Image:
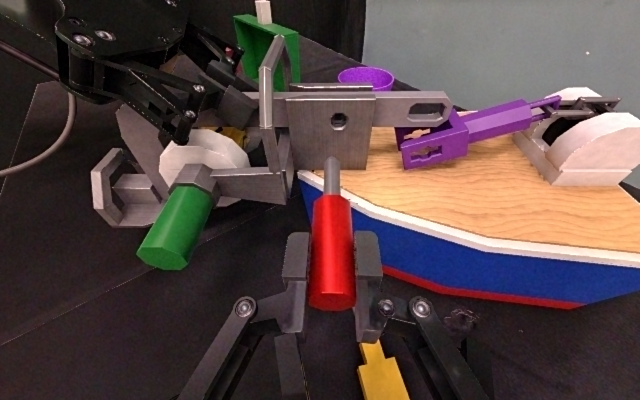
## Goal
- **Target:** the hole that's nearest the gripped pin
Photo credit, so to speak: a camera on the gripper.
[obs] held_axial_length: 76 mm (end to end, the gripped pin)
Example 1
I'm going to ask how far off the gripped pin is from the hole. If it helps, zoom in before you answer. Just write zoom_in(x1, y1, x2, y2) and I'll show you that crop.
zoom_in(270, 90, 400, 220)
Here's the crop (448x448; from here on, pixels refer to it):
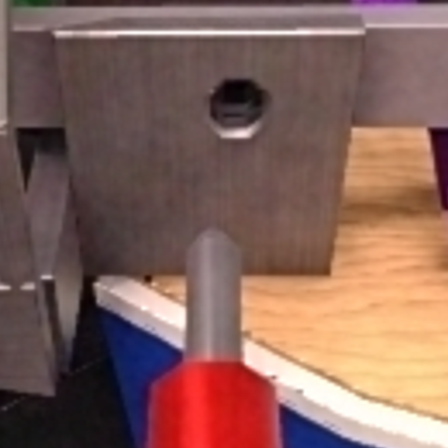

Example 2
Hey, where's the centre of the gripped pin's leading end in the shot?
(213, 238)

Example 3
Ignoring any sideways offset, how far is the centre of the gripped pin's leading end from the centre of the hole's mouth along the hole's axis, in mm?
26.1 mm

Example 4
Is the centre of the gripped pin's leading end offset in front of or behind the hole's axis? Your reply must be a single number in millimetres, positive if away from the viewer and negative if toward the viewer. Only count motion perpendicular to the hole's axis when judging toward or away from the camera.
7.2

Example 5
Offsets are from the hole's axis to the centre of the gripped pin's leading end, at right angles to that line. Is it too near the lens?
No

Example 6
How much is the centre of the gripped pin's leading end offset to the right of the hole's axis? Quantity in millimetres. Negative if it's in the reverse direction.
-4.4

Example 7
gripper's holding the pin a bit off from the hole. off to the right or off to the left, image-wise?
to the left

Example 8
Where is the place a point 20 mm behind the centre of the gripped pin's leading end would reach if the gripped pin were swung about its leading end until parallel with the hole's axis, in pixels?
(213, 328)

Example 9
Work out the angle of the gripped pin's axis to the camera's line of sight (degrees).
38.8

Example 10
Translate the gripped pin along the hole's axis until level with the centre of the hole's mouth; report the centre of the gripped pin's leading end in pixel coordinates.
(212, 146)

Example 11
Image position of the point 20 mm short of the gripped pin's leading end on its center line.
(213, 329)

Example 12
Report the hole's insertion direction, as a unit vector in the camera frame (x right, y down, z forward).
[0.03, -0.74, 0.68]
